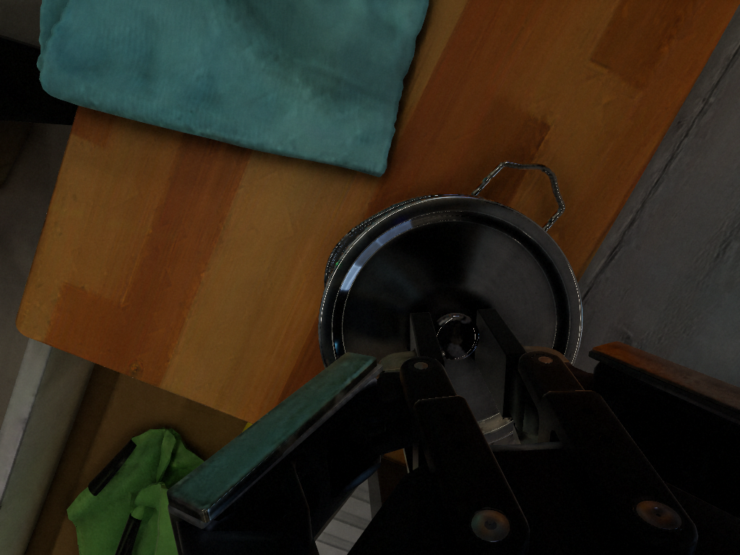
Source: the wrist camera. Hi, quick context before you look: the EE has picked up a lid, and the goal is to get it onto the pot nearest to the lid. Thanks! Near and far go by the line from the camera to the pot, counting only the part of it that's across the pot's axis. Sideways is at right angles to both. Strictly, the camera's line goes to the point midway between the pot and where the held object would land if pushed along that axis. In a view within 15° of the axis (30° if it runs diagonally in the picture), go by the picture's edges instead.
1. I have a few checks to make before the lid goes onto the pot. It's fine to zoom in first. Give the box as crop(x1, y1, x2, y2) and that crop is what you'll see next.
crop(200, 60, 640, 500)
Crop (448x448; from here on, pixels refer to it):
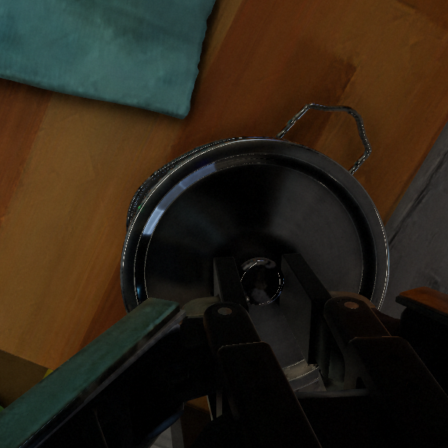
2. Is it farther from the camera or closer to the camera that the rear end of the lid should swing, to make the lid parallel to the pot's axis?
Farther
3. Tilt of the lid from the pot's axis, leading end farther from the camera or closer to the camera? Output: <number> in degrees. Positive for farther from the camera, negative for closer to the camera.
4
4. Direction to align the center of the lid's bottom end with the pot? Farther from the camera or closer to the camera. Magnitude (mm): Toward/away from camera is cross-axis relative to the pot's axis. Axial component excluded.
Farther, 0.6 mm
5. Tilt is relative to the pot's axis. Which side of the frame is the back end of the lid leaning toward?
Right
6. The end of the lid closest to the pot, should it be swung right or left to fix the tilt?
It should be swung right.
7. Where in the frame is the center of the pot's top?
(244, 249)
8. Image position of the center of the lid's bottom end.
(253, 272)
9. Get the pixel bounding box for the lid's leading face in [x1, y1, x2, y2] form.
[139, 158, 366, 377]
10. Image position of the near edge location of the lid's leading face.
(201, 171)
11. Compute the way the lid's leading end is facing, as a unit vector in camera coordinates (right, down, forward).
[-0.02, -0.19, 0.98]
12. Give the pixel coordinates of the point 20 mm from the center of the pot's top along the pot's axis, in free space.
(253, 266)
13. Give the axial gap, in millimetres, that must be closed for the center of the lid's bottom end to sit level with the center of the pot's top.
26.9 mm
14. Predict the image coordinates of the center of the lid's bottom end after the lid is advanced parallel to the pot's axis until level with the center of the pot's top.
(241, 249)
